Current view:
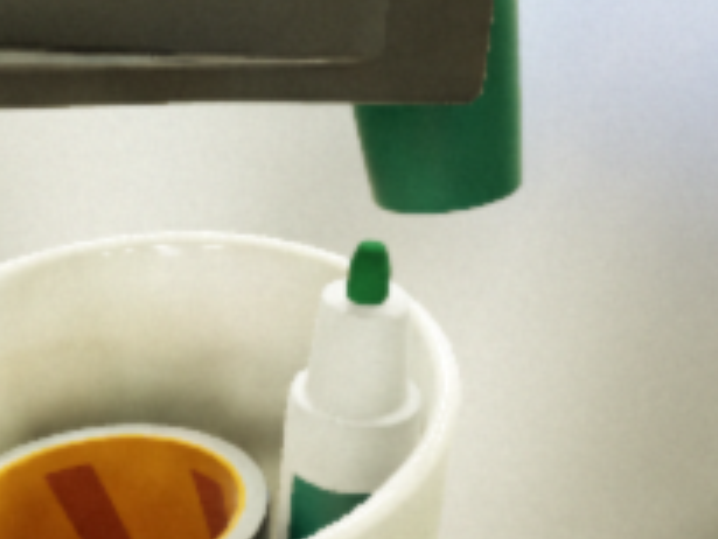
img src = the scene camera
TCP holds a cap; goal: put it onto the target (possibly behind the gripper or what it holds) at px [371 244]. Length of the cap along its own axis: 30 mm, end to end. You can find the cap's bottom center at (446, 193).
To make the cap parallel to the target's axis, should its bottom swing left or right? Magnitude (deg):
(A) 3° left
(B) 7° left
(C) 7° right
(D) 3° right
B

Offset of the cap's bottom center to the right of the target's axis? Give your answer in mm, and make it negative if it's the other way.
+9

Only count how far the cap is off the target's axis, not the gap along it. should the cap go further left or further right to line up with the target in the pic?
further left

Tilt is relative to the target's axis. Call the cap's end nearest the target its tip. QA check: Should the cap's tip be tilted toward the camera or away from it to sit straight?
The tip should be tilted 9° away from the camera.

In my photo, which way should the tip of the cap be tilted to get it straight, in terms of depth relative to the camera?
Away from the camera

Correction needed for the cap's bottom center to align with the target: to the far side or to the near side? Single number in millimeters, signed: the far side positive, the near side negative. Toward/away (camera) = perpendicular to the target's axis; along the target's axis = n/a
+2

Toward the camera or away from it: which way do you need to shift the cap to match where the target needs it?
Away

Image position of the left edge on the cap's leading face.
(371, 202)

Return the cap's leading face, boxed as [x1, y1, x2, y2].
[372, 171, 523, 216]

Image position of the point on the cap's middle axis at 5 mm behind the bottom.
(442, 149)

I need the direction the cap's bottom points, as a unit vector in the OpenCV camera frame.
[0.16, 0.89, 0.42]

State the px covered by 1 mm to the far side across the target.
3.8

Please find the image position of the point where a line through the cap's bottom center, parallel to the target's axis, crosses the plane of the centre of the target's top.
(445, 249)

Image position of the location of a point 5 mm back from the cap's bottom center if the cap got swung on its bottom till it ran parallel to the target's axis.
(447, 151)
